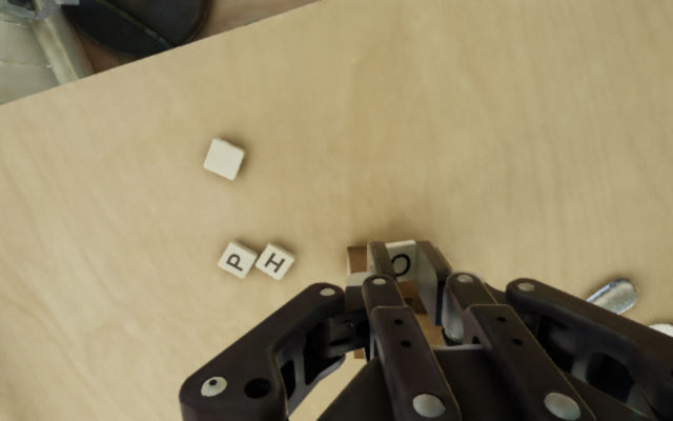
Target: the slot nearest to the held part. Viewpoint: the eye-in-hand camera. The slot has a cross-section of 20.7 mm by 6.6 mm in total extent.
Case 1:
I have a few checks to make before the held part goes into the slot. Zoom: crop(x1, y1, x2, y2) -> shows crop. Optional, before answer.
crop(330, 230, 440, 340)
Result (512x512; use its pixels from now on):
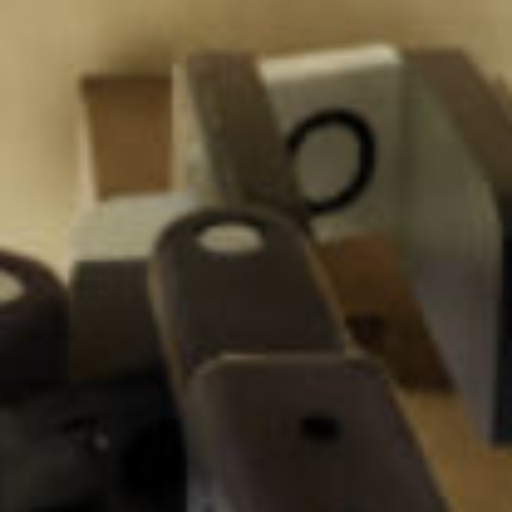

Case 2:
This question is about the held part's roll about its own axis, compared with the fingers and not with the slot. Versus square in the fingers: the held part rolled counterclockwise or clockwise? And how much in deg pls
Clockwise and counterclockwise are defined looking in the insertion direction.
counterclockwise, 17°

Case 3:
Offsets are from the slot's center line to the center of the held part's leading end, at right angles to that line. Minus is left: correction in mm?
-1 mm

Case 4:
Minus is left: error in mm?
1 mm

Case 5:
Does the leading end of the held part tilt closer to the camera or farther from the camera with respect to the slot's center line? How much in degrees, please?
farther, 1°

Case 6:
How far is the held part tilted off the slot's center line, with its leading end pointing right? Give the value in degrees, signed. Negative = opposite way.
1

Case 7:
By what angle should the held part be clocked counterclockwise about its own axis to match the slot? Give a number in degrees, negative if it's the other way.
-18

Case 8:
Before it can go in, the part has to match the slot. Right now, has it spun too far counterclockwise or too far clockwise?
counterclockwise

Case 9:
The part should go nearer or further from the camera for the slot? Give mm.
Nearer, 5 mm.
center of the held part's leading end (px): [310, 234]
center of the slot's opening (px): [290, 332]
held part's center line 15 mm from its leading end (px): [316, 97]
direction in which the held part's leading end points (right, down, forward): [0.01, 0.95, 0.30]
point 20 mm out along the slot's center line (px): [301, 149]
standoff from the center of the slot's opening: 9 mm
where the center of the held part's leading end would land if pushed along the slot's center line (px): [305, 310]
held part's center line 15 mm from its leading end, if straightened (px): [318, 97]
